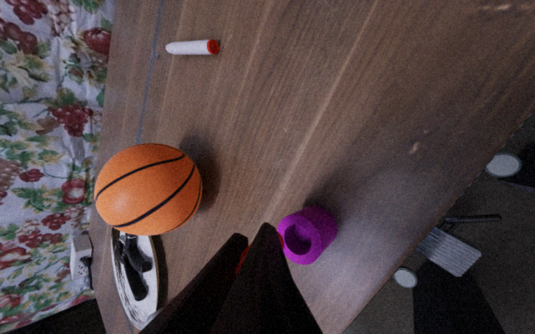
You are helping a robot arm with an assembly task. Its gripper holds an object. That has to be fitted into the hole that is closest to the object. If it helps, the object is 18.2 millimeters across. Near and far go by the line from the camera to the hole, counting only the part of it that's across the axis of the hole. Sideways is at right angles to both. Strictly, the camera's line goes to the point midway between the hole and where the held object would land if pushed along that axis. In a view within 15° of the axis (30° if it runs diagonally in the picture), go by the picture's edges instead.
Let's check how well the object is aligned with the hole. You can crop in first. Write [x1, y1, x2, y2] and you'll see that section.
[260, 190, 360, 290]
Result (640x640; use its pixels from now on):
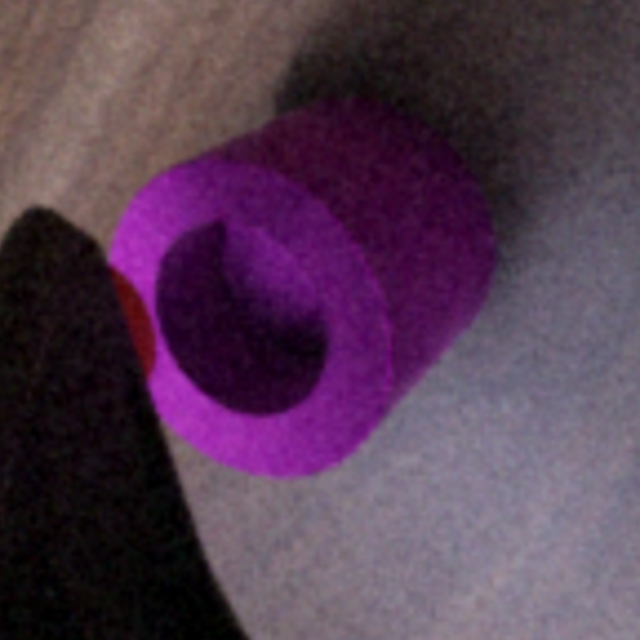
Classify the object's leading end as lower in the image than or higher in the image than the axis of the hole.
higher
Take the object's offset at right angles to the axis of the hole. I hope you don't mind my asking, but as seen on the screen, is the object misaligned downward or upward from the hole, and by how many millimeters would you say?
Upward, 8 mm
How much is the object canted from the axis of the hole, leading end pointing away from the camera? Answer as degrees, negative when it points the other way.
+15
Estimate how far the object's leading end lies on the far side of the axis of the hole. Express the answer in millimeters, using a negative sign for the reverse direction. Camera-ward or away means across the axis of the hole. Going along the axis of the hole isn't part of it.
+1
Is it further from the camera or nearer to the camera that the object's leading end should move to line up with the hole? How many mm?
nearer, 1 mm
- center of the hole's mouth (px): [236, 317]
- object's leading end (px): [72, 335]
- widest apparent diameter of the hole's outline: 208 px
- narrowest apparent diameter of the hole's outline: 158 px
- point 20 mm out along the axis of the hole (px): [147, 381]
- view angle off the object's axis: 28 deg
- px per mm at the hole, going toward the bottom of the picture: 9.1
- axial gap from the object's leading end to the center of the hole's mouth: 26 mm
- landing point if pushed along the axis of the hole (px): [195, 260]
